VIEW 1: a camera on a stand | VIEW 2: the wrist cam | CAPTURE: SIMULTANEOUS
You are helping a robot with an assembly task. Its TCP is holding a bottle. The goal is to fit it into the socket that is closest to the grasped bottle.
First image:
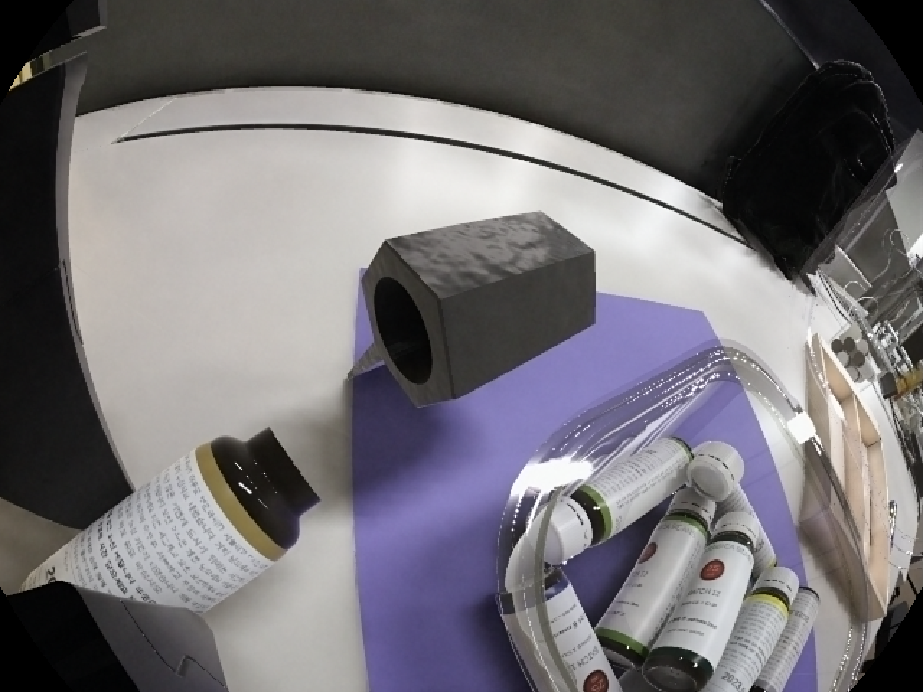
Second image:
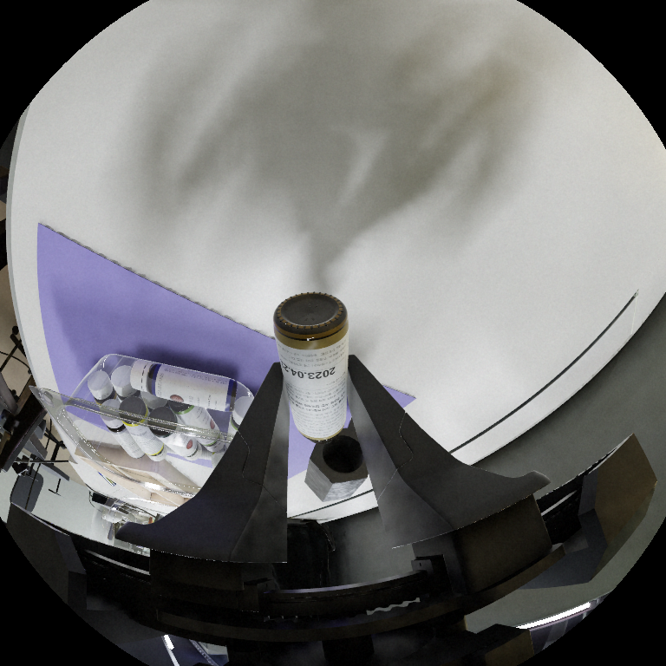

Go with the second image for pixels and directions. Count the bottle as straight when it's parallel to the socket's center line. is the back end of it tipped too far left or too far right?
left
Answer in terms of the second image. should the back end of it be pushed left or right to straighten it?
right
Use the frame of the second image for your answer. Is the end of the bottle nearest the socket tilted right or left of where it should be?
right
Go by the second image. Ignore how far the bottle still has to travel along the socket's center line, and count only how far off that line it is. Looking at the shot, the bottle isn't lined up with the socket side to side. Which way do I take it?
Right
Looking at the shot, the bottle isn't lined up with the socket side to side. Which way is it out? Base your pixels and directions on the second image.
Left
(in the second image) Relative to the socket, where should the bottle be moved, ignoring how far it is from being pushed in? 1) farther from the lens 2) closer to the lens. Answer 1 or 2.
1
